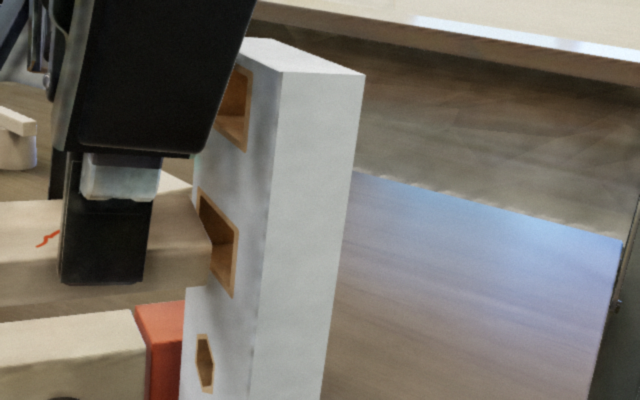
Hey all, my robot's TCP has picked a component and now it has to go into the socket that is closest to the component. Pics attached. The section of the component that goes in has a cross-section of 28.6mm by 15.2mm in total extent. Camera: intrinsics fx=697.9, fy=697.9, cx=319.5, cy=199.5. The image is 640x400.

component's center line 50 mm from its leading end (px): (20,251)
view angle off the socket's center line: 71°
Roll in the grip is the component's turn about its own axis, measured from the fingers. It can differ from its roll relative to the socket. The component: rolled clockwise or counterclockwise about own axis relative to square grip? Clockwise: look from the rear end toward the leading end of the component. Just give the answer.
clockwise
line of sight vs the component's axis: 75°
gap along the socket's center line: 3 mm
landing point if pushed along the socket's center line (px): (207,237)
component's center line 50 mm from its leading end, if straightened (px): (20,250)
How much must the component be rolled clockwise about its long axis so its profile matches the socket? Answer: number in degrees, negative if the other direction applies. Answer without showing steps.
-12
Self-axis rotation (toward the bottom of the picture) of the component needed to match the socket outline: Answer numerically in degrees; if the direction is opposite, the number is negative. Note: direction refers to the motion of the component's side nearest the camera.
-12
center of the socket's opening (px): (214,239)
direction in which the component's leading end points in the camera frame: [0.90, -0.05, 0.43]
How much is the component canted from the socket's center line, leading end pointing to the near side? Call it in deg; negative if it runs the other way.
2
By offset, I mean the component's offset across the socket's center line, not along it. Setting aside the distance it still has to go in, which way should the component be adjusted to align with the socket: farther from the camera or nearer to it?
Nearer
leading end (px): (197,238)
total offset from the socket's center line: 7 mm
